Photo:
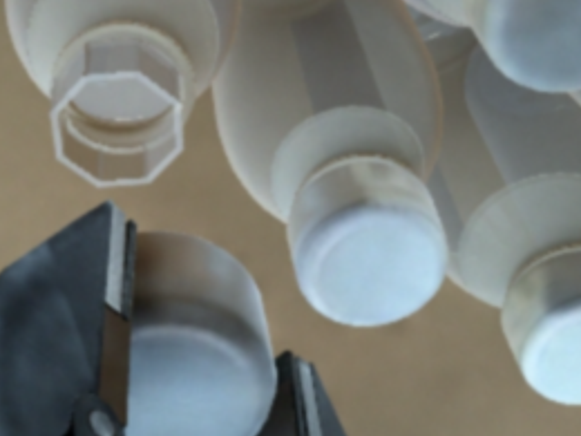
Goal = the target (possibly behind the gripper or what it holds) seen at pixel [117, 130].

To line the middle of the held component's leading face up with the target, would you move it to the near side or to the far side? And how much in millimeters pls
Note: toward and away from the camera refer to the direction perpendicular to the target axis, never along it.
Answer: Far side, 3.0 mm

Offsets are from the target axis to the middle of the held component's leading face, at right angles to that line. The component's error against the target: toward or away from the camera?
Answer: Toward

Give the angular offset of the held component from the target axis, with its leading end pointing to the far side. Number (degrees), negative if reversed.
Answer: 2

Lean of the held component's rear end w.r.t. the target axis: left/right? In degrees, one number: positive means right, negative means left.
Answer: 3

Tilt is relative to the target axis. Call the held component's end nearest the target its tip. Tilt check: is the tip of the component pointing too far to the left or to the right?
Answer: left

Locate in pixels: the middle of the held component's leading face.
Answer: (153, 320)

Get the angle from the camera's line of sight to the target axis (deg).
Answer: 30°

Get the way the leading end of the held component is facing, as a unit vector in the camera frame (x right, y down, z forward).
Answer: [-0.06, -0.55, 0.83]

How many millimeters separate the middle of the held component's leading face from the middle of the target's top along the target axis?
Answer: 61.8 mm

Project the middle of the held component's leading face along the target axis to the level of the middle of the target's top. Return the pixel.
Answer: (147, 116)

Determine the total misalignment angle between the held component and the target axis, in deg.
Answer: 3°
